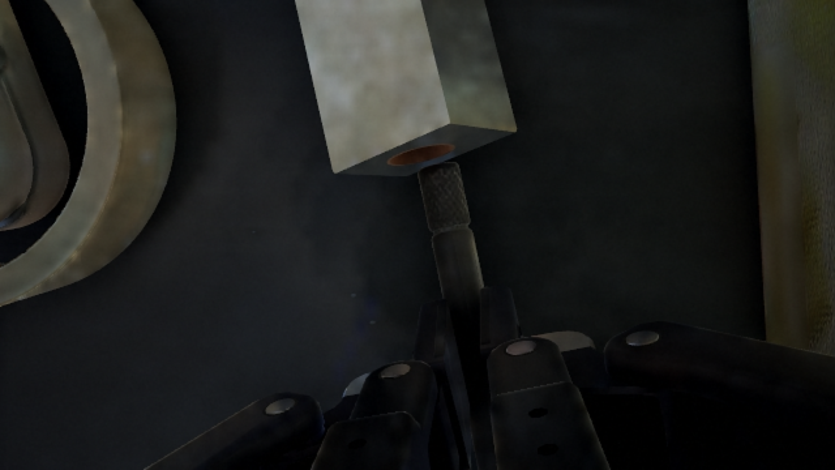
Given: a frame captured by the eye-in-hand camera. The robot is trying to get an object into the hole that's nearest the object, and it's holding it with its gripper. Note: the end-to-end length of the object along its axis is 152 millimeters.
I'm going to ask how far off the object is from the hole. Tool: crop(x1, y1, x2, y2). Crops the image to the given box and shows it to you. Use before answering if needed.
crop(290, 90, 520, 320)
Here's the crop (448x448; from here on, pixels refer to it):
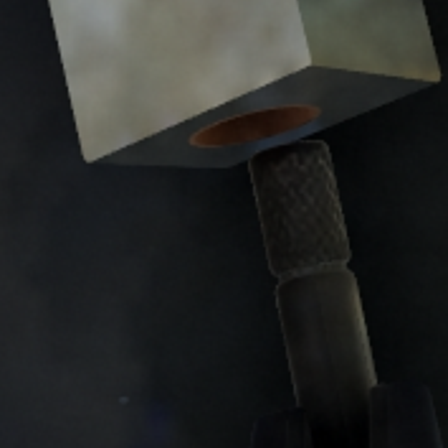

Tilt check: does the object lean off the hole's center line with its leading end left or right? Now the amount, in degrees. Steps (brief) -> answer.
Leading end at x=286, y=147
30 mm back along its center line: x=340, y=412
If it were straight, that would be at x=349, y=410
The difference has a component of 8.7 px left
At about 9.07 px/mm, that's 8.7 / 9.07 = 1.0 mm
Its tail end leans asin(1.0 / 30) = 2° that way, so its leading end points right
Answer: 2 degrees right

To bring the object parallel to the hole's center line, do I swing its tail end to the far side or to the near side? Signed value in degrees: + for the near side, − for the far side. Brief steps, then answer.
If it were straight, the object would be seen about 78° from end-on
It's seen about 81° from end-on
Its tail end leans 81 - 78 = 3° to the far side, so its leading end points to the near side
Answer: 3

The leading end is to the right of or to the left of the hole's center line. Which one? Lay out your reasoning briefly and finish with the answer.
Leading end at x=286, y=147, hole at x=254, y=126
Gap along the axis ≈ 1.3 mm
Pushed straight in, it lands at x=284, y=136
Its miss has a component of 26.4 px right
Scale that way ≈ 9.11 px/mm
Offset = 26.4 / 9.11 = 2.9 mm
Answer: Right

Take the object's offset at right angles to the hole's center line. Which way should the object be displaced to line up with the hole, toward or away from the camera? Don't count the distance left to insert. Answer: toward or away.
toward

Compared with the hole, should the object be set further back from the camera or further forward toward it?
Further forward

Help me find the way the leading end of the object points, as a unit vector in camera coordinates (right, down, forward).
[-0.20, -0.98, 0.07]

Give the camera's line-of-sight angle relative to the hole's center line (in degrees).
77
